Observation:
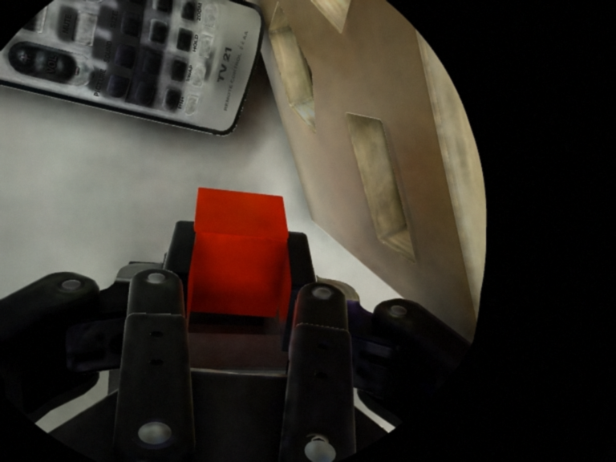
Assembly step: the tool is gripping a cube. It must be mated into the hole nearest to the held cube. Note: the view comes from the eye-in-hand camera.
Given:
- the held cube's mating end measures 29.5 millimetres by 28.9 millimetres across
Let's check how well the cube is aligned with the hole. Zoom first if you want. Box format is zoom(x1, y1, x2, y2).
zoom(130, 130, 360, 360)
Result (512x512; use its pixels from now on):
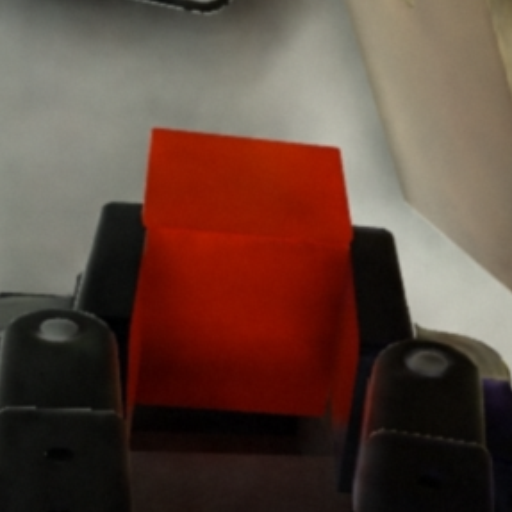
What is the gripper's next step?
Tilt the cube's tail end 16.8 deg away from the camera, pivoting on its leading end. Turn it 4.2 deg counterclockwise, as seen from its tail end. Shift the cube 0.0027 m toward the camera. Then slide it straight in.
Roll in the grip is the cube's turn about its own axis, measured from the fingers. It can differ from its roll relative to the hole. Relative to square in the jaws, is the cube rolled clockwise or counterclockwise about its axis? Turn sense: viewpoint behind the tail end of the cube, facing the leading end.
counterclockwise
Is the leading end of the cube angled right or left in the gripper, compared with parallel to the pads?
left
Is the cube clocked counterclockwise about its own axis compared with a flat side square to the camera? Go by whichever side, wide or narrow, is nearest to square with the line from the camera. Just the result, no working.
yes
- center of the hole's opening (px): x=220, y=411
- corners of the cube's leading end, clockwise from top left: x=136, y=289, x=313, y=304, x=324, y=418, x=124, y=404
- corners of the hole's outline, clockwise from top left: x=116, y=371, x=302, y=379, x=336, y=456, x=122, y=450
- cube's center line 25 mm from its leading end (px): x=245, y=211
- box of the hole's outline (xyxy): [116, 371, 336, 456]
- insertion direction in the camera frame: [-0.13, 0.97, 0.23]
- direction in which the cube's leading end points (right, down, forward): [-0.18, 0.85, 0.49]
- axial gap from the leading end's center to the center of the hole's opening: 0.0089 m
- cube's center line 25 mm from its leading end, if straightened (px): x=242, y=193
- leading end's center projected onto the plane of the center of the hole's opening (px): x=220, y=405
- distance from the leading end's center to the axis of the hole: 0.0027 m
